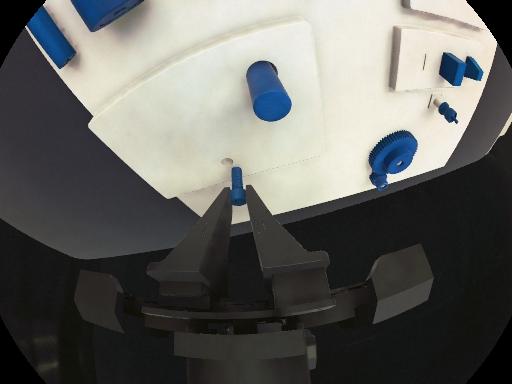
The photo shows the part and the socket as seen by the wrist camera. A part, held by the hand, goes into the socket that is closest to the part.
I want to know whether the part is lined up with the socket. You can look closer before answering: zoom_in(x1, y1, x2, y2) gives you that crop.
zoom_in(200, 130, 300, 230)
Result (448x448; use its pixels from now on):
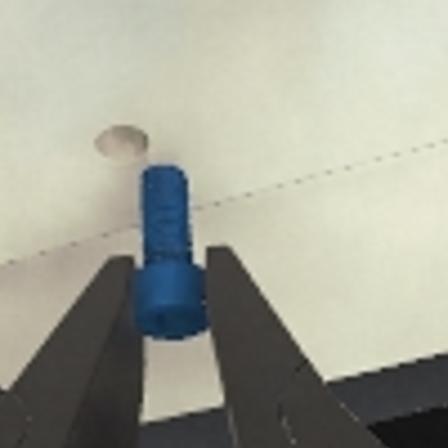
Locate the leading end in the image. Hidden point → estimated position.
[164, 177]
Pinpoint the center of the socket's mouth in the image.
[122, 144]
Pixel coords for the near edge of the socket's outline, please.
[120, 126]
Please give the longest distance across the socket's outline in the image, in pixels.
52
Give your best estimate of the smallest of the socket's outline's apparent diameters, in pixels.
36
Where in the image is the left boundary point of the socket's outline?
[95, 145]
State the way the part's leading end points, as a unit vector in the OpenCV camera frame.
[-0.11, -0.86, 0.50]
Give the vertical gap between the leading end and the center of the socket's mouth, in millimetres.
6
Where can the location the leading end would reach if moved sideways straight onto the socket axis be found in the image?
[123, 171]
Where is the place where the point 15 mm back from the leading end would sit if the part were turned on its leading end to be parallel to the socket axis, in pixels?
[169, 248]
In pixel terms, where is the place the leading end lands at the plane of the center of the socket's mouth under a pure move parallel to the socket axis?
[162, 150]
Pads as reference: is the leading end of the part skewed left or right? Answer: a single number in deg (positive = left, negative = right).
1.6
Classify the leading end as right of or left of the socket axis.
Right
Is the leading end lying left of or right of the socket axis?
Right
